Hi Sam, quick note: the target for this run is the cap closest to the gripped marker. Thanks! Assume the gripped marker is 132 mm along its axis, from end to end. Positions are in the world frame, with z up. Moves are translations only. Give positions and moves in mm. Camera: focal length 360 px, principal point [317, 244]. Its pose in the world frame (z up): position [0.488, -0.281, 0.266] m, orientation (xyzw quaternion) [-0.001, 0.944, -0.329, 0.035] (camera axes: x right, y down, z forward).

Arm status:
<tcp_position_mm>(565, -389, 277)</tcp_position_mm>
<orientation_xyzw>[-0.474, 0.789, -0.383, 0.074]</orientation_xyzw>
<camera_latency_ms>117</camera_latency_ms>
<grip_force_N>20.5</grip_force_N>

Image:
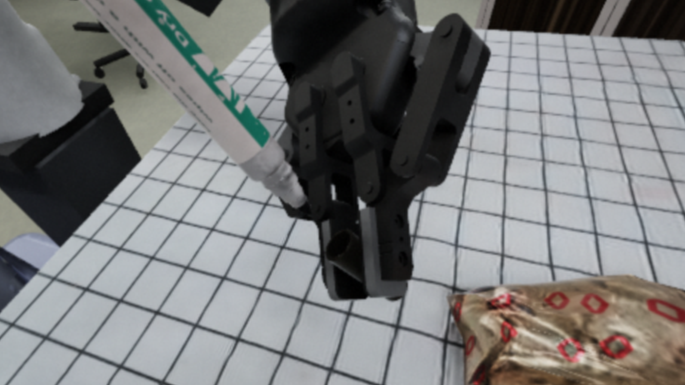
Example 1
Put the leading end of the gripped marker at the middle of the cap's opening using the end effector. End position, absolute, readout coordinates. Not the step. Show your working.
Now at (565, -389, 277)
Move by (-11, 5, -14)
x: 565 - 11 = 554
y: -389 + 5 = -384
z: 277 - 14 = 263
So: (554, -384, 263)

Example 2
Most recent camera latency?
117 ms
